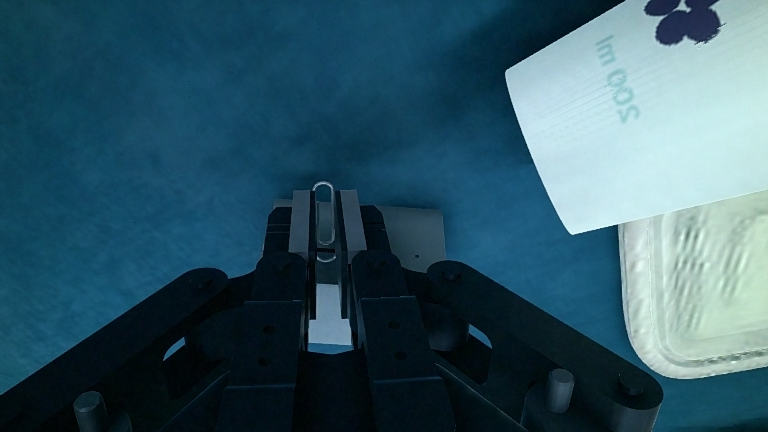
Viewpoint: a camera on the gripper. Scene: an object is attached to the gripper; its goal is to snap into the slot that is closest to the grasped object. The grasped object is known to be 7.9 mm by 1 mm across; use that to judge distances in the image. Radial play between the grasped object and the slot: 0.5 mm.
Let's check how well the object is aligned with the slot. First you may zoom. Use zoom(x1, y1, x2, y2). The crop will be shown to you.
zoom(280, 180, 420, 320)
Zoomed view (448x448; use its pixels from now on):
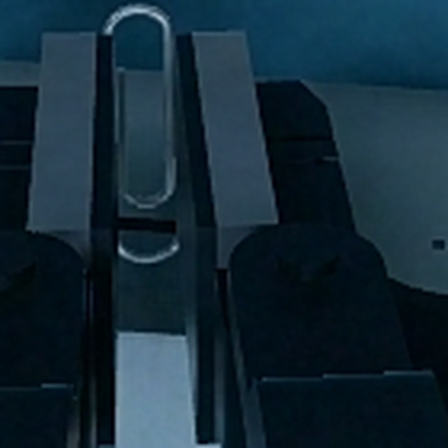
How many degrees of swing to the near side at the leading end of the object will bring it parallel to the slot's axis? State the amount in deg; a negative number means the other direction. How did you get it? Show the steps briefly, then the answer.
If it were straight, the object would be seen about 47° from end-on
It's seen about 59° from end-on
Its rear end leans 59 - 47 = 12° to the far side, so its leading end points to the near side
Final answer: -12
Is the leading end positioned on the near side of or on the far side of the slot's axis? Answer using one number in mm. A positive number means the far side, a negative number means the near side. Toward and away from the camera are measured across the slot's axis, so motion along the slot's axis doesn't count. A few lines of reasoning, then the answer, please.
Leading end at (147, 262), slot at (147, 225)
Gap along the axis ≈ 2.1 mm
Pushed straight in, it lands at (147, 277)
Its miss has a component of 52.5 px to the near side
Scale that way ≈ 6.57 px/mm
Offset = 52.5 / 6.57 = 8.0 mm
Final answer: -8.0
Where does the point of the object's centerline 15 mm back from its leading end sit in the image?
(145, 131)
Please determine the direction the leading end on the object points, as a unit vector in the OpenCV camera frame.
[-0.03, 0.89, 0.46]
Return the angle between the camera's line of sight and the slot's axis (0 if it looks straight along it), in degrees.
48
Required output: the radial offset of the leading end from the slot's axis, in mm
8.0
